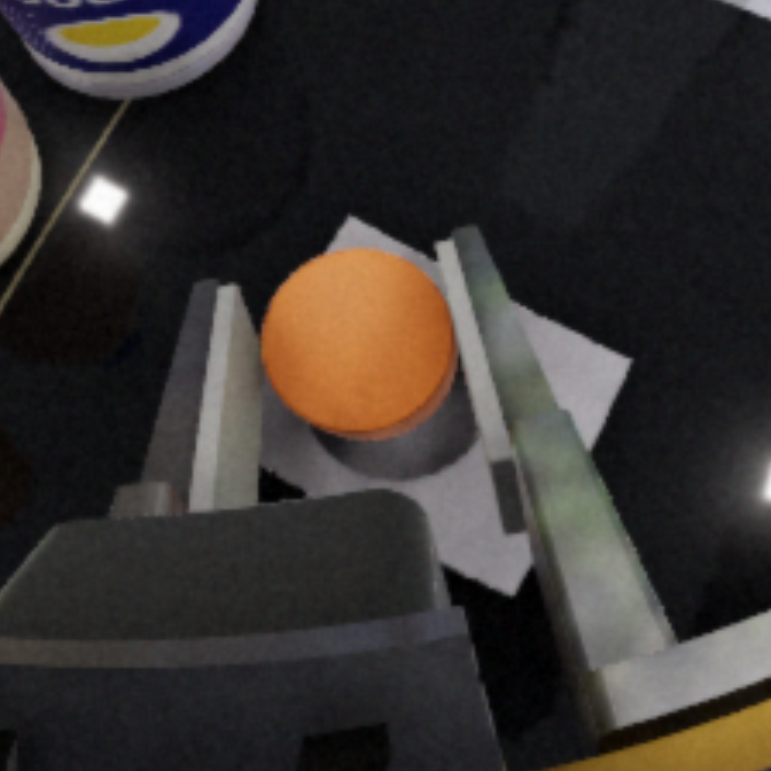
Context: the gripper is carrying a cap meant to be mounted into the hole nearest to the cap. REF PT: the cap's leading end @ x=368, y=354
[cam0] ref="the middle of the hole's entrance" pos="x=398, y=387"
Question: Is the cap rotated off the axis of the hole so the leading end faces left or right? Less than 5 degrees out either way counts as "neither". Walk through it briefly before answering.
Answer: Leading end at x=368, y=354
10 mm back along its center line: x=361, y=345
If it were straight, that would be at x=370, y=345
The difference has a component of 9.0 px left
At about 5.87 px/mm, that's 9.0 / 5.87 = 1.5 mm
Its upper end leans asin(1.5 / 10) = 9° that way, so its leading end points right
Final answer: Right

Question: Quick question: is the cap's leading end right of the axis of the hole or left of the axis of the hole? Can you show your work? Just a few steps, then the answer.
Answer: Leading end at x=368, y=354, hole at x=398, y=387
Gap along the axis ≈ 5.6 mm
Pushed straight in, it lands at x=367, y=359
Its miss has a component of 30.6 px left
Scale that way ≈ 5.34 px/mm
Offset = 30.6 / 5.34 = 5.7 mm
Final answer: Left

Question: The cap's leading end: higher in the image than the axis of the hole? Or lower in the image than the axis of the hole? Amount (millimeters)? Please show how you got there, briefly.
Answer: Leading end at x=368, y=354, hole at x=398, y=387
Gap along the axis ≈ 5.6 mm
Pushed straight in, it lands at x=367, y=359
Its miss has a component of 28.2 px up in the image
Scale that way ≈ 5.1 px/mm
Offset = 28.2 / 5.1 = 5.5 mm
Final answer: 5.5 mm higher

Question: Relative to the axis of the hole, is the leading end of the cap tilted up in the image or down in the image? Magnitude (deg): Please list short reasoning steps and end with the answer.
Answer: Leading end at x=368, y=354
10 mm back along its center line: x=361, y=345
If it were straight, that would be at x=370, y=345
The difference has a component of 0.1 px up in the image
At about 5.6 px/mm, that's 0.1 / 5.6 = 0.0 mm
Its upper end leans asin(0.0 / 10) = 0° that way
Final answer: 0 degrees

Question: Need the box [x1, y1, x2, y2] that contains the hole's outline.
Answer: [301, 297, 493, 480]

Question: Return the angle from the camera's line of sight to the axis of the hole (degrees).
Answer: 8

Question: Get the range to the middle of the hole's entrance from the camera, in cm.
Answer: 16.0 cm
